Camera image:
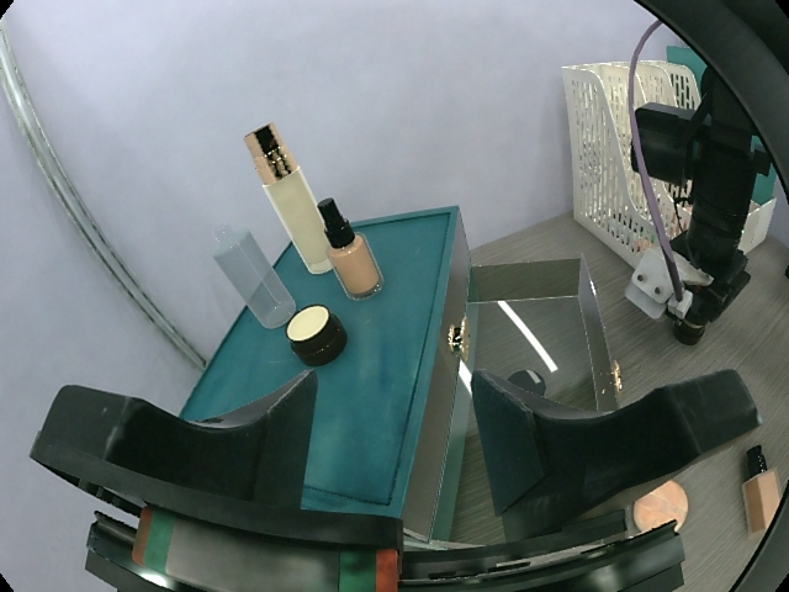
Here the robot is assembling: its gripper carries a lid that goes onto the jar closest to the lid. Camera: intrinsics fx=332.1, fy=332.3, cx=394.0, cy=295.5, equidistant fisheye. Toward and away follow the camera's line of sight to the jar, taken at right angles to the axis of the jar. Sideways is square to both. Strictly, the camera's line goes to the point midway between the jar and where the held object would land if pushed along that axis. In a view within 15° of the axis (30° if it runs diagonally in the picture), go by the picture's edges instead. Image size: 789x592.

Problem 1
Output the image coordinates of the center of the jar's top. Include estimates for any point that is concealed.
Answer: (693, 316)
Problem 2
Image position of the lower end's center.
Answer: (695, 312)
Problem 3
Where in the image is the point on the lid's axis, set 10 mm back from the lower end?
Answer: (698, 306)
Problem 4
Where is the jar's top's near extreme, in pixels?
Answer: (688, 327)
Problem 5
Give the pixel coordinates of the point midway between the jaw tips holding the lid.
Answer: (695, 310)
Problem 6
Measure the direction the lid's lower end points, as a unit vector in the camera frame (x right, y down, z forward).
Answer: [0.30, 0.72, 0.62]
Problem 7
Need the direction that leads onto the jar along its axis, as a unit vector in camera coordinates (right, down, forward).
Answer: [0.30, 0.72, 0.63]
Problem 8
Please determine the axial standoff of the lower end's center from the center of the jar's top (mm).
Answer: 9.0
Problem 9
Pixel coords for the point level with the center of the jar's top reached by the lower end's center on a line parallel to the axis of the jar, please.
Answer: (693, 317)
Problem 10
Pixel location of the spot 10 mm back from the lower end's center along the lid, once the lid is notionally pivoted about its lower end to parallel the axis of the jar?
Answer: (698, 306)
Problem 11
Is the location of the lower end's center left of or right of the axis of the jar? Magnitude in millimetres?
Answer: 0.7 mm right
